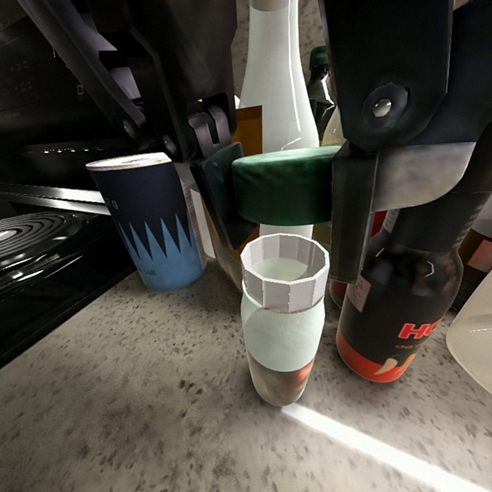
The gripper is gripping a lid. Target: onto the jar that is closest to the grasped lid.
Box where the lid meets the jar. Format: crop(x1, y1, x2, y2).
crop(180, 110, 390, 320)
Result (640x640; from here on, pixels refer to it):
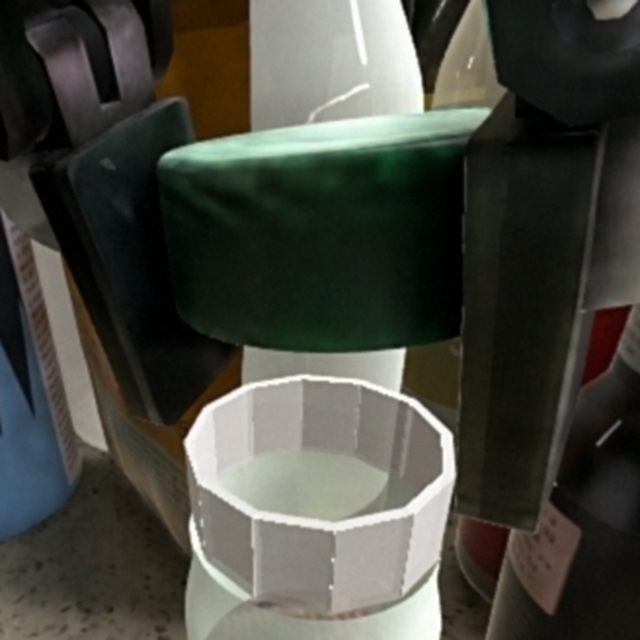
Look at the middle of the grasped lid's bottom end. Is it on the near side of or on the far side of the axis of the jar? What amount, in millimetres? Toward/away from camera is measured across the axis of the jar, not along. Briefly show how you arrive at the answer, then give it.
Bottom at (341, 287), jar at (315, 438)
Gap along the axis ≈ 20.2 mm
Pushed straight on, it lands at (333, 424)
Its miss has a component of 14.7 px to the far side
Scale that way ≈ 3.99 px/mm
Offset = 14.7 / 3.99 = 3.7 mm
Answer: Far side, 3.7 mm
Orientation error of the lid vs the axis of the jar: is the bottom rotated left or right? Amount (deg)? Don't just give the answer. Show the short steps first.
Bottom at (341, 287)
10 mm back along its center line: (341, 202)
If it were straight, that would be at (347, 202)
The difference has a component of 5.5 px left
At about 9.0 px/mm, that's 5.5 / 9.0 = 0.6 mm
Its top leans asin(0.6 / 10) = 3° that way, so its bottom points right
Answer: Right, 3 deg
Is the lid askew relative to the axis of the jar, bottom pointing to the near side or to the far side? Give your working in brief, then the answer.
Bottom at (341, 287)
10 mm back along its center line: (341, 202)
If it were straight, that would be at (347, 202)
The difference has a component of 0.8 px to the far side
At about 2.0 px/mm, that's 0.8 / 2.0 = 0.4 mm
Its top leans asin(0.4 / 10) = 2° that way, so its bottom points to the near side
Answer: Near side
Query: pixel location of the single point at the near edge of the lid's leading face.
(341, 358)
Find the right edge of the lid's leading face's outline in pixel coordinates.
(531, 276)
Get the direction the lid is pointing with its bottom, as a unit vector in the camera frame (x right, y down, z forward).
[0.12, 0.87, 0.48]
